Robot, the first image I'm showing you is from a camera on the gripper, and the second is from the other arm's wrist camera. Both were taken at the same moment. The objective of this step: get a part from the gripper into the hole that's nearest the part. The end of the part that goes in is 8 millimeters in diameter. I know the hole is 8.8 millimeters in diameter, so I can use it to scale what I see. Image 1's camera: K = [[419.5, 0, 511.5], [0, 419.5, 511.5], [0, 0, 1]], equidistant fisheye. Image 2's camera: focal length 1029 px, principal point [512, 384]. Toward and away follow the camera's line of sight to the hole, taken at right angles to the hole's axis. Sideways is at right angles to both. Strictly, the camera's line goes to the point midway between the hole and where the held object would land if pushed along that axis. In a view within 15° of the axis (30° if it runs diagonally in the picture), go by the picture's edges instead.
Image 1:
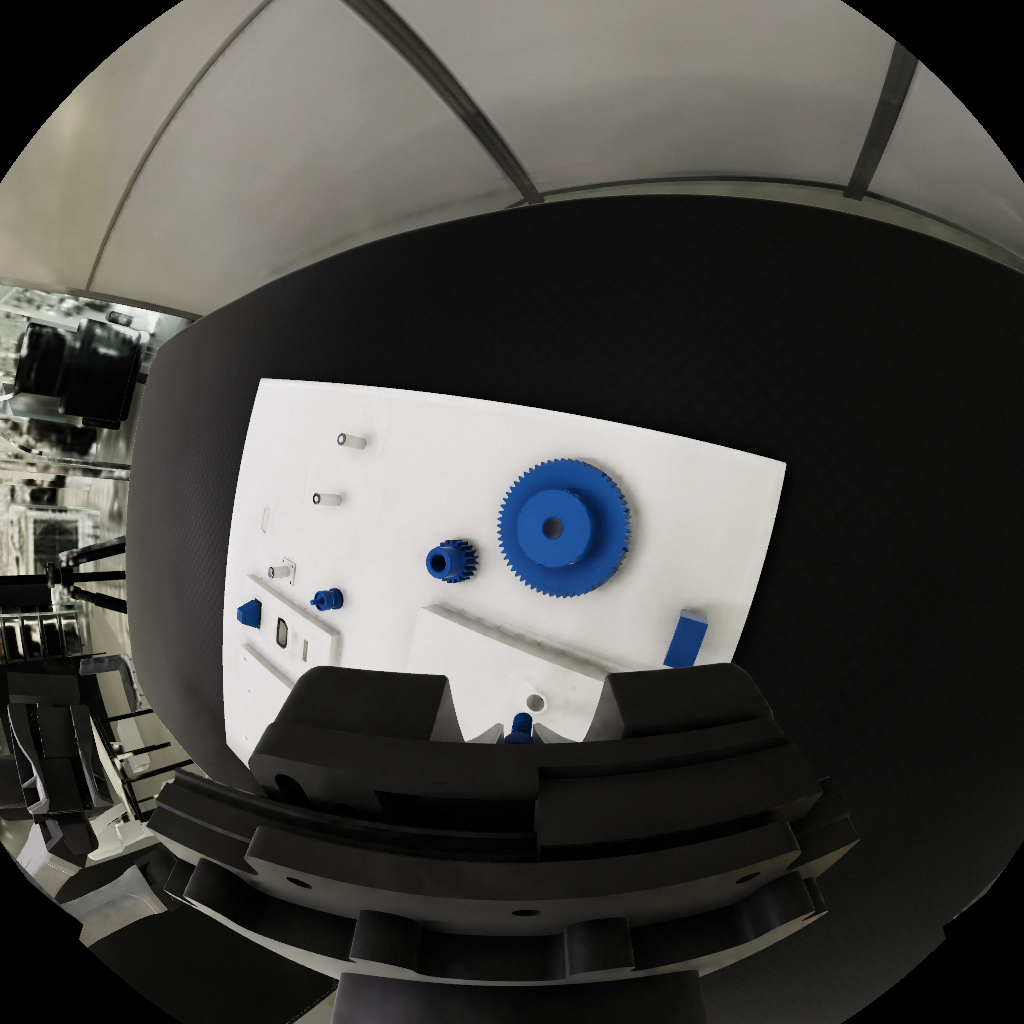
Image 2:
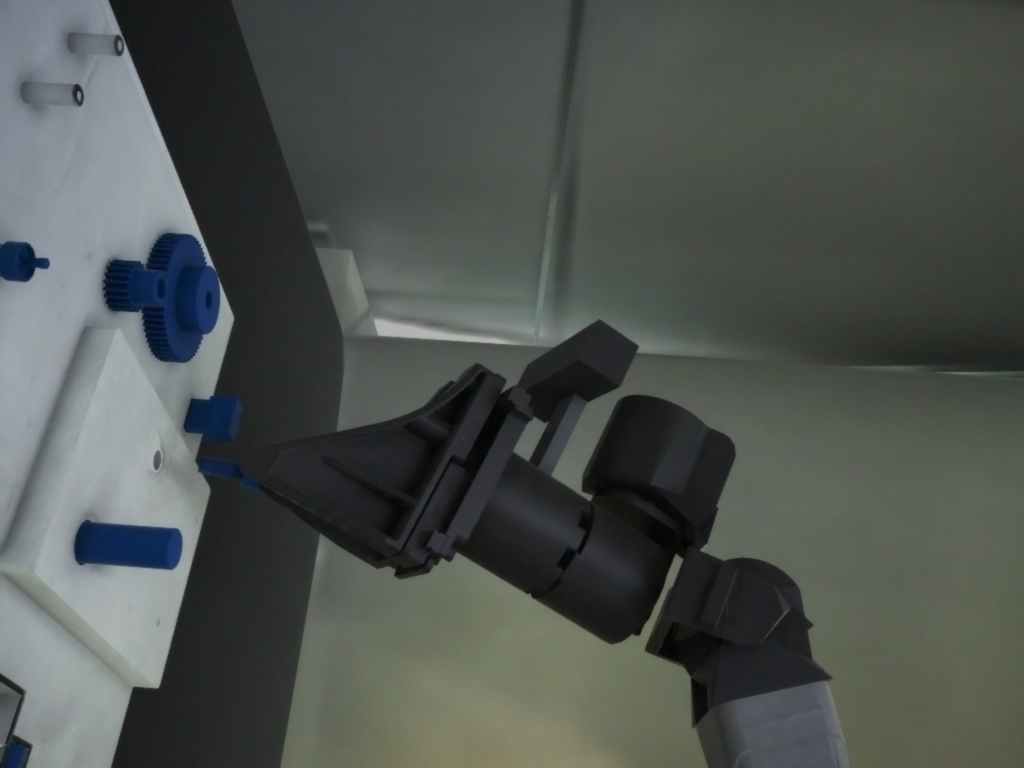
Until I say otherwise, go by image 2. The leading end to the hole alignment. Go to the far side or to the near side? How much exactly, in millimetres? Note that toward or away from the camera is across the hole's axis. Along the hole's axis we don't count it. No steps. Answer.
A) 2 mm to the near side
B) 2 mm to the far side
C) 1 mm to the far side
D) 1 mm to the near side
A

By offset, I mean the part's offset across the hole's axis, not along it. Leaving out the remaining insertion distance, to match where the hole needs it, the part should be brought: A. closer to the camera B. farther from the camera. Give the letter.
A

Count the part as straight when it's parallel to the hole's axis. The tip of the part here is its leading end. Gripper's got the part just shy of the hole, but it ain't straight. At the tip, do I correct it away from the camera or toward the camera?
Away

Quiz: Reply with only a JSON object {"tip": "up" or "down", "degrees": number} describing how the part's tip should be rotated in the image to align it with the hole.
{"tip": "down", "degrees": 7}
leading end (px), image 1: [523, 719]
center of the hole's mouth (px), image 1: [535, 703]
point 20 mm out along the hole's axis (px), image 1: [518, 720]
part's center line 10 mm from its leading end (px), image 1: [521, 731]
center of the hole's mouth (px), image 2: [157, 460]
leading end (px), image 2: [199, 464]
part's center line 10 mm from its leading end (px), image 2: [222, 468]
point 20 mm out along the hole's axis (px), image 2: [200, 463]
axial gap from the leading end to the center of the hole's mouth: 19 mm
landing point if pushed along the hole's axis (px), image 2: [159, 461]
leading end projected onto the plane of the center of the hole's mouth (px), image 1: [538, 703]

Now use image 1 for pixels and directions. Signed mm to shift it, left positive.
1 mm

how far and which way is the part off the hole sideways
1 mm right
